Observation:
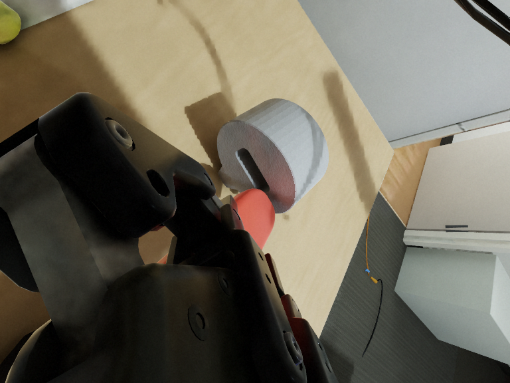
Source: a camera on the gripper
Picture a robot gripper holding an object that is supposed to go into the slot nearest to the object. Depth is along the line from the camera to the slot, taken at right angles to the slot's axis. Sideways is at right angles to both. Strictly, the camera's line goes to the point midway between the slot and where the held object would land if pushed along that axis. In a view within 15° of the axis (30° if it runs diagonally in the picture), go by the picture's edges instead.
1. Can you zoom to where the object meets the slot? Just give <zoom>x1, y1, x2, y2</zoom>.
<zoom>200, 110, 360, 270</zoom>
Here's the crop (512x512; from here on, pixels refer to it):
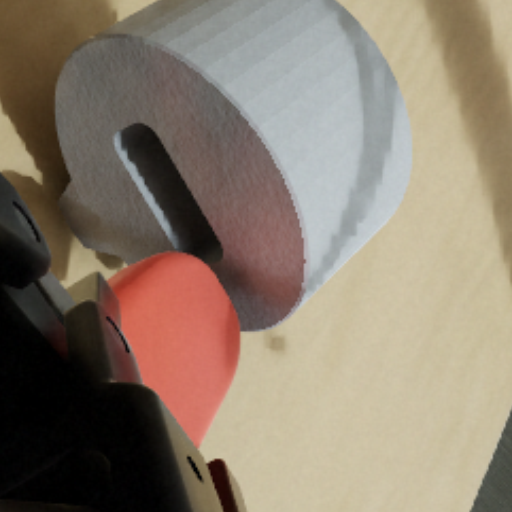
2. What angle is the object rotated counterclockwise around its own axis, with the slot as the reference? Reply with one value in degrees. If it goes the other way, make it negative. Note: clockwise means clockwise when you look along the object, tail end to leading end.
1
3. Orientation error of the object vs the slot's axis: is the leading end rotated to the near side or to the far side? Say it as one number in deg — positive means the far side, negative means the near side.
22
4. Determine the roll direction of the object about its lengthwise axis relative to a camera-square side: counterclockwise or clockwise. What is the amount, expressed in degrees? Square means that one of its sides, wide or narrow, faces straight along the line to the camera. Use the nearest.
clockwise, 26°
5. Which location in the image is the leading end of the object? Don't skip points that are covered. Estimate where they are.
(200, 294)
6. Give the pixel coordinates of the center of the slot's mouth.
(167, 197)
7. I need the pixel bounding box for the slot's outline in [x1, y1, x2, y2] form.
[114, 123, 223, 264]
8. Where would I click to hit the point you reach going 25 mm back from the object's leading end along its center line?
(154, 352)
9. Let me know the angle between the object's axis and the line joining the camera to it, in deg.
39°
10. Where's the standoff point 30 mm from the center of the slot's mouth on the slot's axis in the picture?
(75, 266)
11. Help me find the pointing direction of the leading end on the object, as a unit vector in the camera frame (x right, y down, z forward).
[0.42, -0.46, 0.78]
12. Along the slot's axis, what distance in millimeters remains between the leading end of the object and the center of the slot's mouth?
7.6 mm
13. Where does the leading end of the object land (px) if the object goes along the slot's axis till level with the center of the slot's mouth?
(220, 276)
